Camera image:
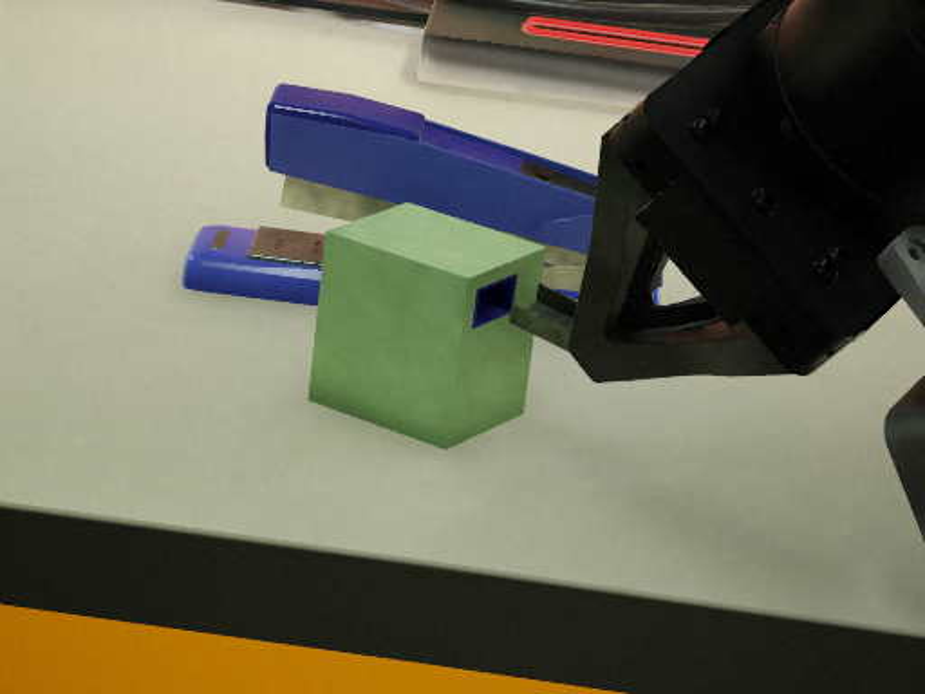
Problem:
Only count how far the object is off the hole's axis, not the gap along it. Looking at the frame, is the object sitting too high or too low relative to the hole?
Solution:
Too high

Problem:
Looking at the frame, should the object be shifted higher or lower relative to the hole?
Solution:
Lower

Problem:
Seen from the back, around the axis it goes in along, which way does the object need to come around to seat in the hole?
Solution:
Clockwise

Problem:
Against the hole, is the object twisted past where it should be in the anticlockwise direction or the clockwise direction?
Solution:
anticlockwise

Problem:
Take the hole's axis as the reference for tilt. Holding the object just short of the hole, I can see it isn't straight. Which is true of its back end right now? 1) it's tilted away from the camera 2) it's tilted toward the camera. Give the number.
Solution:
1

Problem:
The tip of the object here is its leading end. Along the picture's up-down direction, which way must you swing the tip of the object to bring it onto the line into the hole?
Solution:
Downward

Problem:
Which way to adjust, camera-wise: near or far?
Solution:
Near.
